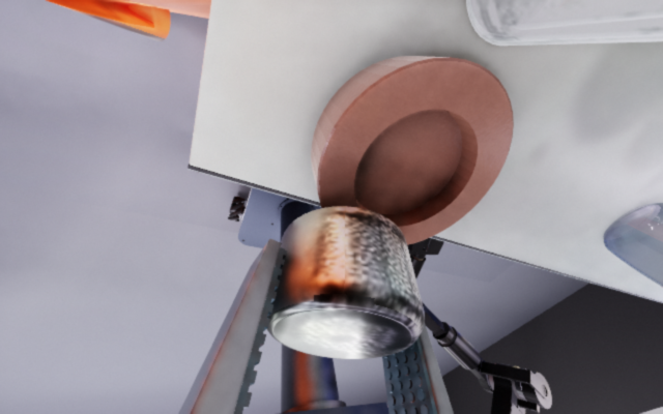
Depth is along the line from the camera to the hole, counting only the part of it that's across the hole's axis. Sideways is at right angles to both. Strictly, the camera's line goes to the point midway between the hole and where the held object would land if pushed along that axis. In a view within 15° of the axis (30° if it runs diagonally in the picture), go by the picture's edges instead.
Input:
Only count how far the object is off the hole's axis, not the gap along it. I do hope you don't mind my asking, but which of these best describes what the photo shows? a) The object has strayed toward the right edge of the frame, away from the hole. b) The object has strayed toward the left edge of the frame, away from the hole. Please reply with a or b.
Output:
b

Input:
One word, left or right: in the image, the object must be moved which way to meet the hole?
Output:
right

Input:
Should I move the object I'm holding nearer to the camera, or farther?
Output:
I should move it nearer.

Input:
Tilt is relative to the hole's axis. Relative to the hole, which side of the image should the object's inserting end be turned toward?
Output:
Left
